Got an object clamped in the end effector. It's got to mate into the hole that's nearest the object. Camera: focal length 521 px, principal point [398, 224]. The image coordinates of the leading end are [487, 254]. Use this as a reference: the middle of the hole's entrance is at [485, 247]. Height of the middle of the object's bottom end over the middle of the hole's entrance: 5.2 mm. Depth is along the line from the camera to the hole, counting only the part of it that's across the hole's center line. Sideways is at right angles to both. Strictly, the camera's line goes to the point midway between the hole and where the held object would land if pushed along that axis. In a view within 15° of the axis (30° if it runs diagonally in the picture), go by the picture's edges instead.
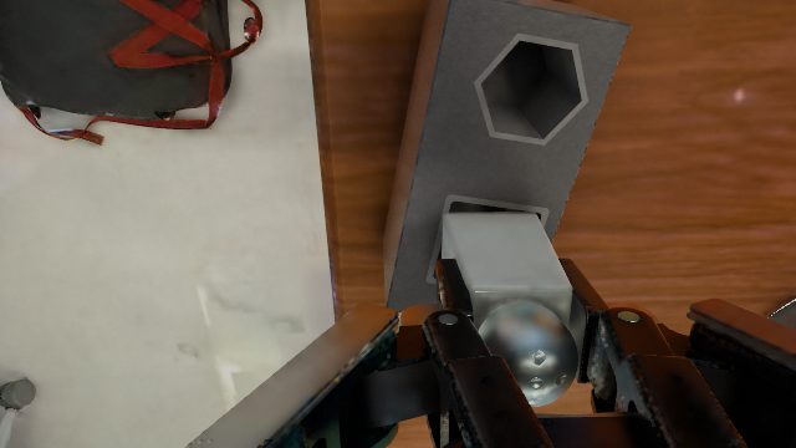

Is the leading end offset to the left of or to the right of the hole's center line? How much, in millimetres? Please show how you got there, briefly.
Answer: Leading end at [487, 254], hole at [485, 247]
Gap along the axis ≈ 5.2 mm
Pushed straight in, it lands at [484, 247]
Its miss has a component of 1.2 px to the left
Scale that way ≈ 2.59 px/mm
Offset = 1.2 / 2.59 = 0.5 mm
Final answer: 0.5 mm left
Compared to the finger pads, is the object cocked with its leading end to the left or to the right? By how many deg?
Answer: 0°
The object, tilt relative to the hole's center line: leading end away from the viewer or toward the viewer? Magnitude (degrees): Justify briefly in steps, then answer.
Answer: If it were straight, the object would be seen about 34° from end-on
It's seen about 24° from end-on
Its tail end leans 34 - 24 = 10° toward the viewer, so its leading end points away from the viewer
Final answer: 10° away
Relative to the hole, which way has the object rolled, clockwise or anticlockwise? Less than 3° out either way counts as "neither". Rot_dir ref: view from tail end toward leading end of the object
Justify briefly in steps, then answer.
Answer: Across its leading end, its midline runs from [441, 254] to [533, 254]
Matched to the hole, that would run from [442, 247] to [531, 262]
So it's rolled about 10° anticlockwise
Final answer: Anticlockwise
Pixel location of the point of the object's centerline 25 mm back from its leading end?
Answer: [498, 283]
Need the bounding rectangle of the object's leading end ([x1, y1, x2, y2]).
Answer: [440, 211, 536, 295]
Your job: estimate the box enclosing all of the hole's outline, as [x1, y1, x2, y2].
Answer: [432, 200, 542, 288]
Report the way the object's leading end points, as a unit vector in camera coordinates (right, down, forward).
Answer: [0.01, -0.33, 0.94]
